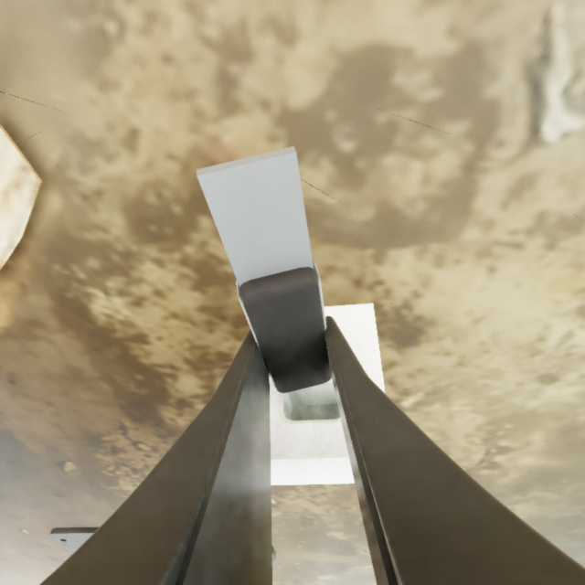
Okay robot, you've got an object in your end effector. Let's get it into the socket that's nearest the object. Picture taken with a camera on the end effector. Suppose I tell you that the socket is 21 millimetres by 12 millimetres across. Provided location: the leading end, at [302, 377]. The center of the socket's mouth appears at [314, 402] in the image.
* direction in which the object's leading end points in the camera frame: [0.14, 0.61, 0.78]
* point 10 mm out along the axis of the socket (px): [311, 390]
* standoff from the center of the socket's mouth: 5 mm
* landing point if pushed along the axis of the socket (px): [304, 382]

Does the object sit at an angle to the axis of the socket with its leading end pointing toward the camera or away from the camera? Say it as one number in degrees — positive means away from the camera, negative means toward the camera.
0

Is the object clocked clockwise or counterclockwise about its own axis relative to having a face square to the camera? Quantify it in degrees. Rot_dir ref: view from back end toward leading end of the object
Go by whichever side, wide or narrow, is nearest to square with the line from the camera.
clockwise, 1°

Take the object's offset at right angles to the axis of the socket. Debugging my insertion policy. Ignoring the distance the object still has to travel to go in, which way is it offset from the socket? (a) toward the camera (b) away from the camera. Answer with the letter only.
b

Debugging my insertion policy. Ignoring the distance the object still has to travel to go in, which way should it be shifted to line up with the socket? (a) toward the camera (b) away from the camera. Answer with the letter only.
a

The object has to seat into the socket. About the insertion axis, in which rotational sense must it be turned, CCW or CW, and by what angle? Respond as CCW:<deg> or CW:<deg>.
CW:12

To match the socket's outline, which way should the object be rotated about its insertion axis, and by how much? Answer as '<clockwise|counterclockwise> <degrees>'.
clockwise 12

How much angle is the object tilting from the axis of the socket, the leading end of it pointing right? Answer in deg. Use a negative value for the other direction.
0

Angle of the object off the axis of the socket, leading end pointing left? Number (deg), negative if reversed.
0

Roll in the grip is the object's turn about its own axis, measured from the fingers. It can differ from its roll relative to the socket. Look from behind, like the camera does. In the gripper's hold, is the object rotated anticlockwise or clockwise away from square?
It's rotated anticlockwise by 7 degrees.

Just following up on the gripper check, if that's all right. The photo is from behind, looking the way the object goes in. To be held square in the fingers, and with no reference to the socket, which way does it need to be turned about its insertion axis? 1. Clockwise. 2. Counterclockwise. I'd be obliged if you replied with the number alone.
1
